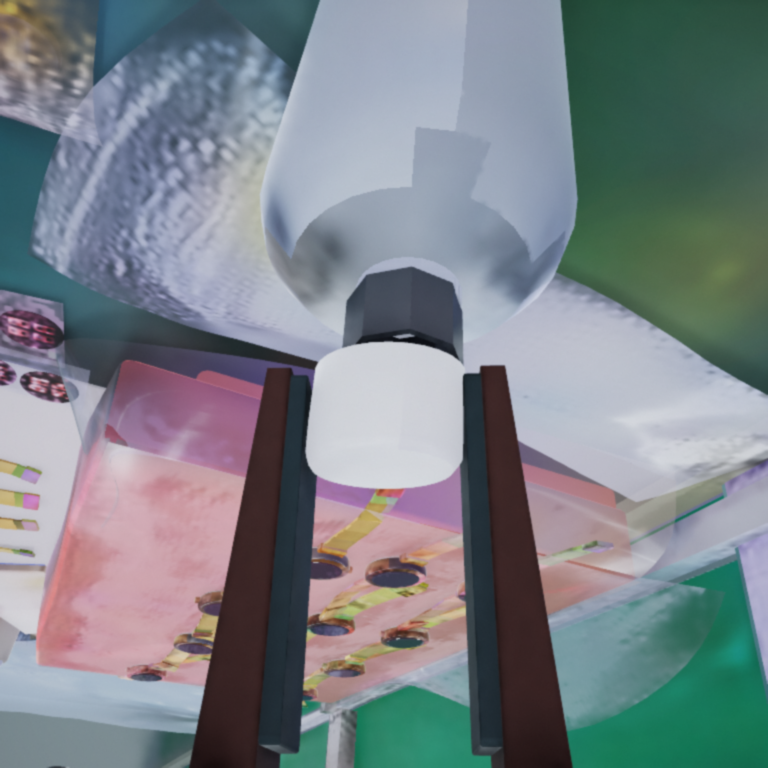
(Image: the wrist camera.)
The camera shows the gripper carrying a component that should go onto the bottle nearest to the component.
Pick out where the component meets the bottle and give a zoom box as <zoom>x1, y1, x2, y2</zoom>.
<zoom>260, 270, 550, 560</zoom>
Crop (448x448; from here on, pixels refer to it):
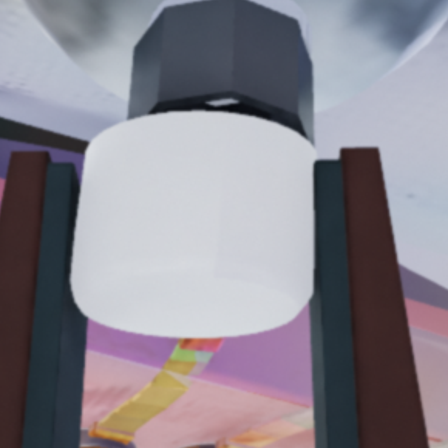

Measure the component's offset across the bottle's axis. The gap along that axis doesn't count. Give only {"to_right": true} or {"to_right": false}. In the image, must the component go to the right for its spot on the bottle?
{"to_right": true}

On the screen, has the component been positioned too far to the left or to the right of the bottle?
It has been positioned too far to the left.

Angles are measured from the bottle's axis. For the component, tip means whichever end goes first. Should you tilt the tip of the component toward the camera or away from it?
away

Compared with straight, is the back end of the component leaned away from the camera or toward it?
Away from the camera

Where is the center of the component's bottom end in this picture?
[201, 161]

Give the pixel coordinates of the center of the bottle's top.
[221, 148]

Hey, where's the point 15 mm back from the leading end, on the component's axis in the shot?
[198, 280]

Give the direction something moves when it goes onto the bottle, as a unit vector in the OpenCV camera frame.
[0.04, -0.83, 0.56]

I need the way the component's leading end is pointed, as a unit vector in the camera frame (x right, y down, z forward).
[0.02, -0.92, 0.39]

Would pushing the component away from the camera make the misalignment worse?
No

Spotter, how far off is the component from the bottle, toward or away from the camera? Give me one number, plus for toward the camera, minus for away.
+2 mm

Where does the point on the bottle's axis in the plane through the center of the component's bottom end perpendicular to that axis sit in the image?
[220, 172]

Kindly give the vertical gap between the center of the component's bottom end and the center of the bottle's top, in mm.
3 mm

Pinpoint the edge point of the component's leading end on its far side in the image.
[199, 204]

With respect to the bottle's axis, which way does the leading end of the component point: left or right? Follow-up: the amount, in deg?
left, 1 deg

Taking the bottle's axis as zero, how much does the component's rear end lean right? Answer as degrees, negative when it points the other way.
1

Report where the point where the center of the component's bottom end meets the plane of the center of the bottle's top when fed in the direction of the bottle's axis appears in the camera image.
[202, 138]
